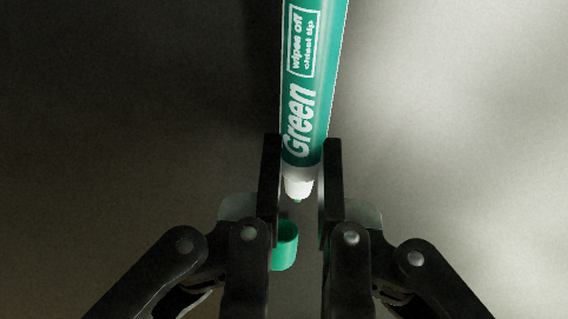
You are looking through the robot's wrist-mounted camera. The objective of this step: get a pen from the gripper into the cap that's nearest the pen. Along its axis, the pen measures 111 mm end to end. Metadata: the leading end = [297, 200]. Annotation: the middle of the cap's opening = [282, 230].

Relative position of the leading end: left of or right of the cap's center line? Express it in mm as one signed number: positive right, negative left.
5.6
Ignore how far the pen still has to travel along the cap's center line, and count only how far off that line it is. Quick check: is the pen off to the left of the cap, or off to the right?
It's off to the right.
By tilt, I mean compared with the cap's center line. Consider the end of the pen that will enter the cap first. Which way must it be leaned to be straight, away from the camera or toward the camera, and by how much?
Toward the camera, 4°
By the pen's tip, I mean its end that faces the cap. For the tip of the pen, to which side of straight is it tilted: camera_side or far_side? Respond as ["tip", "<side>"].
["tip", "far_side"]
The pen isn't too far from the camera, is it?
No, it isn't.
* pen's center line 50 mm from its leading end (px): [305, 111]
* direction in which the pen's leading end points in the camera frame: [-0.05, 0.67, 0.74]
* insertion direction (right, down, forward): [-0.06, 0.71, 0.70]
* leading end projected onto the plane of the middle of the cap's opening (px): [293, 236]
